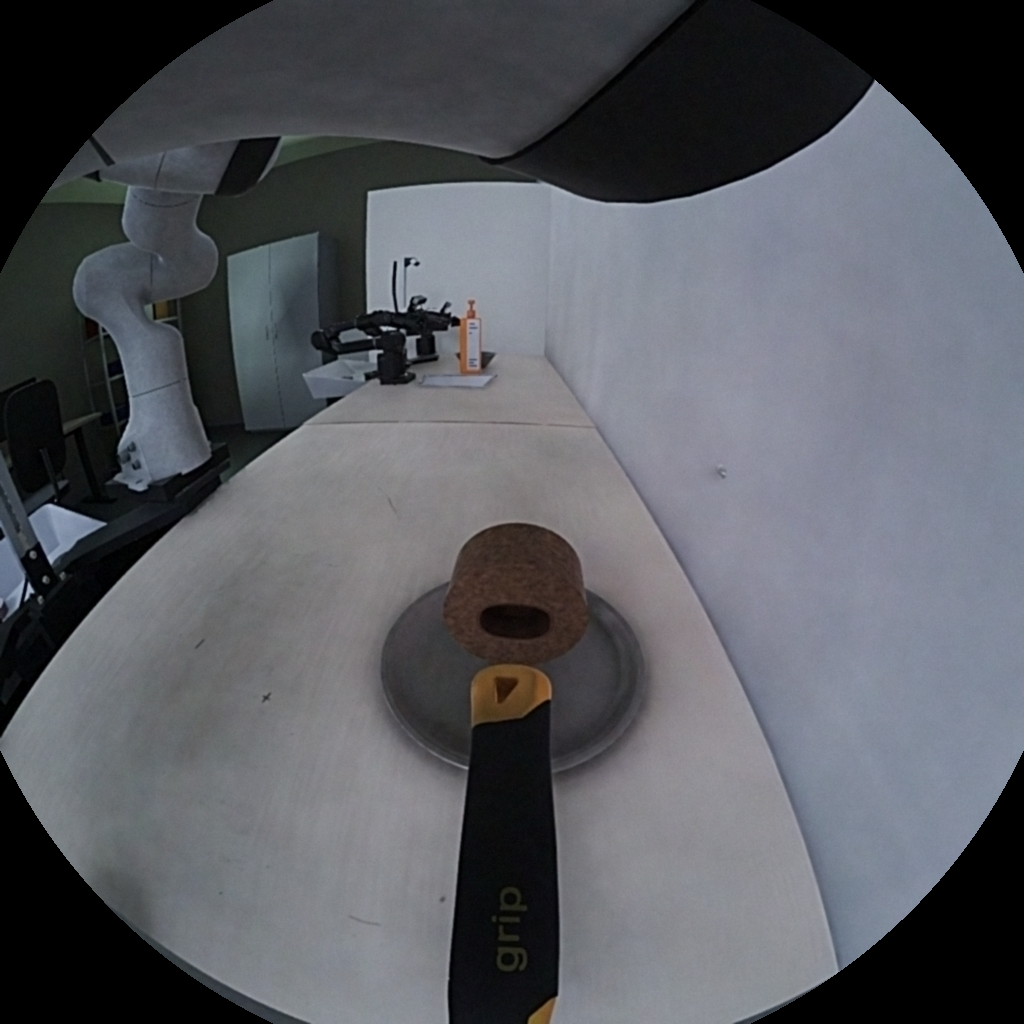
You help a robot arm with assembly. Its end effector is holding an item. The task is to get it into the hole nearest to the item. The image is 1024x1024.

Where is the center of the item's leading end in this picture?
x=511, y=676
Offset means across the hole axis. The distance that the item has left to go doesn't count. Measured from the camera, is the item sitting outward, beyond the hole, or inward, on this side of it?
Inward
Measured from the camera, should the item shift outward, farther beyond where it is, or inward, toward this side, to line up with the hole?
Outward
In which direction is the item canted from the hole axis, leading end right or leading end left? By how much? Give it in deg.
1° left
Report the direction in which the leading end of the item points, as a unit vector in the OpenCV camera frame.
[0.03, -0.40, 0.92]
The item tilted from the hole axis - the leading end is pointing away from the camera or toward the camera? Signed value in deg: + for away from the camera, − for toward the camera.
6
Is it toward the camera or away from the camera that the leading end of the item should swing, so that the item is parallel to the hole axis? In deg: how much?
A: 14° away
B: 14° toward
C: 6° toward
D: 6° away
C
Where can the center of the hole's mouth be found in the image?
x=514, y=622
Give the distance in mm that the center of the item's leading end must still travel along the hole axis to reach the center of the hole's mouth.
44.3 mm
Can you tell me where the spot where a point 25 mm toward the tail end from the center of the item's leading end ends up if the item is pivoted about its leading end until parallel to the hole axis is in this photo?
x=508, y=720
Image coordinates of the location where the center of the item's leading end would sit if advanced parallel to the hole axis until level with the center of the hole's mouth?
x=515, y=613
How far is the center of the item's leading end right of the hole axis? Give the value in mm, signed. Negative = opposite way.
0.1
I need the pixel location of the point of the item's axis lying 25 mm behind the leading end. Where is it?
x=509, y=717
